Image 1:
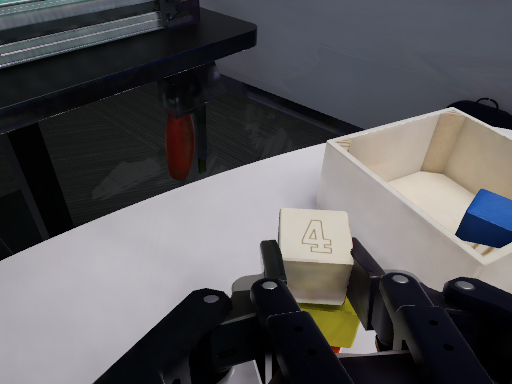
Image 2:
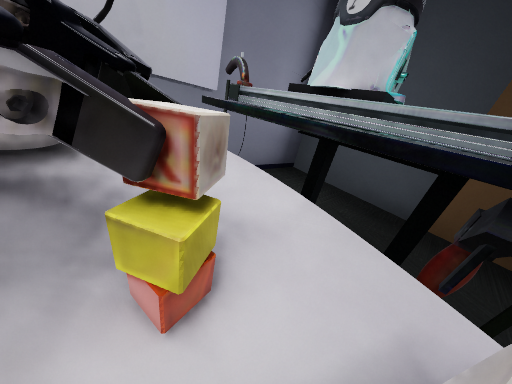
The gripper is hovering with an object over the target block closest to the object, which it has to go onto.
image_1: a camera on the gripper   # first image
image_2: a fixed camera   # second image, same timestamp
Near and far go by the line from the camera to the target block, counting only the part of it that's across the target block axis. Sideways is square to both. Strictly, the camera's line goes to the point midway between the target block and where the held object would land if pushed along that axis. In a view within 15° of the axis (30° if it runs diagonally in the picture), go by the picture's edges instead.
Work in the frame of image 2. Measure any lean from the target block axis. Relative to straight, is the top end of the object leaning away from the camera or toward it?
It leans 2 degrees away from the camera.
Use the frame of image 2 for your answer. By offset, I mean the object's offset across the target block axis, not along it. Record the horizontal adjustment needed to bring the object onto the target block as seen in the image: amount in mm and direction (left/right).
4 mm left
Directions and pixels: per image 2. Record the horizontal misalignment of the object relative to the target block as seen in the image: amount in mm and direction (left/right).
4 mm right
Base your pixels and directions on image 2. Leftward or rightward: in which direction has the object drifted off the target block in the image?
Rightward
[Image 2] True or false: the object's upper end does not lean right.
true
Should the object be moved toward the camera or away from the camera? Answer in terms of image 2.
toward the camera
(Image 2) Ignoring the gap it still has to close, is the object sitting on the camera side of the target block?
No
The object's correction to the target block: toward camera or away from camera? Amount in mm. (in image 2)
Toward camera, 10 mm.
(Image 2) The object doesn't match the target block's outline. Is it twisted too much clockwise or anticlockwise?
anticlockwise
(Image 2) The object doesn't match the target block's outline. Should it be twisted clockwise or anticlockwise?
clockwise
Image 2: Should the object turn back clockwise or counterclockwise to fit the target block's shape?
clockwise
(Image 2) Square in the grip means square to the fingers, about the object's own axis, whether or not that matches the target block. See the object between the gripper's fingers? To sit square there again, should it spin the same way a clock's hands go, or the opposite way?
It should spin the opposite way to a clock's hands, by 7°.
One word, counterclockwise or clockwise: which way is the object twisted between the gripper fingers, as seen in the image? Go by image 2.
clockwise
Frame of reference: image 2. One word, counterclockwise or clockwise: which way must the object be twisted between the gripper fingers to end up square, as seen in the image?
counterclockwise
